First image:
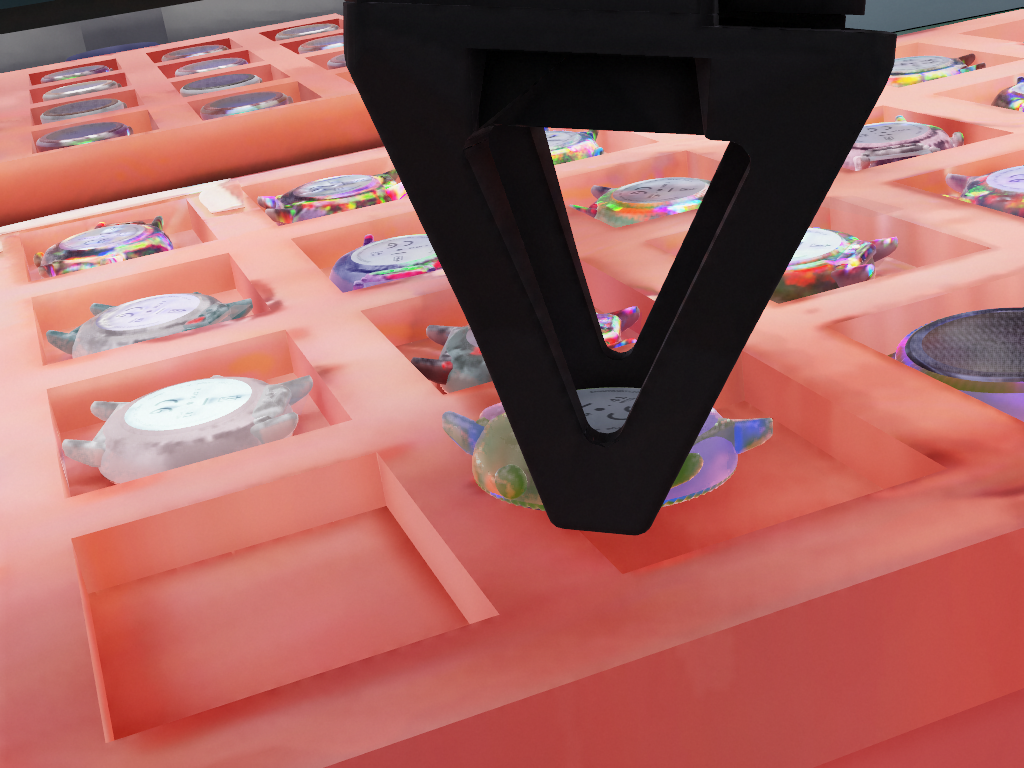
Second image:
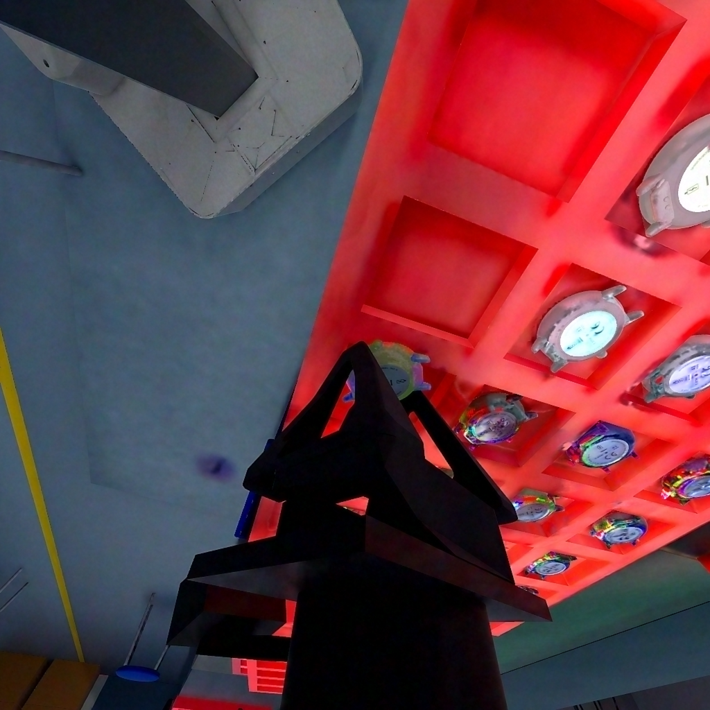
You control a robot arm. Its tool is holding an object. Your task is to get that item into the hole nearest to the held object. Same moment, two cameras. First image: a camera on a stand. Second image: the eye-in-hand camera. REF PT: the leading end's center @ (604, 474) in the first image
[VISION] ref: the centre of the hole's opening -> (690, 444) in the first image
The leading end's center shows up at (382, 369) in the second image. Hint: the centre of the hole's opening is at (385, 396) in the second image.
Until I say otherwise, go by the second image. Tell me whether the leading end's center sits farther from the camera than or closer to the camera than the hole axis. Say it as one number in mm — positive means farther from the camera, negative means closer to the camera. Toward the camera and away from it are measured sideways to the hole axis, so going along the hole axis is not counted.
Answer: -24
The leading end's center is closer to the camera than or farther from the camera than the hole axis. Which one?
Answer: Closer
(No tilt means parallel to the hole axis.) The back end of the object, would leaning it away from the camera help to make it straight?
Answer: No
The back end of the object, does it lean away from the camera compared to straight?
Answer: Yes
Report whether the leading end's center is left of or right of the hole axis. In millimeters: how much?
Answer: 0 mm
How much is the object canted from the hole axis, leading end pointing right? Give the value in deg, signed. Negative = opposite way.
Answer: -2
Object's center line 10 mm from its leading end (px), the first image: (601, 415)
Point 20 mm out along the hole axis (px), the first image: (679, 338)
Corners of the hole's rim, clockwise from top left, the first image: (471, 424), (741, 349), (952, 468), (620, 575)
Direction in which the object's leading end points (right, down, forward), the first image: [0.06, 0.97, 0.25]
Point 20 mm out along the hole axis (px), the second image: (388, 419)
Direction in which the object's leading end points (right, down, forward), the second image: [-0.03, -0.64, 0.77]
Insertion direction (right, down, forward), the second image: [0.03, -0.52, 0.85]
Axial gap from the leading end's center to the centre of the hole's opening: 5 mm
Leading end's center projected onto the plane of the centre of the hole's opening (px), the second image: (381, 365)
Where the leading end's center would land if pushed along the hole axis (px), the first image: (608, 500)
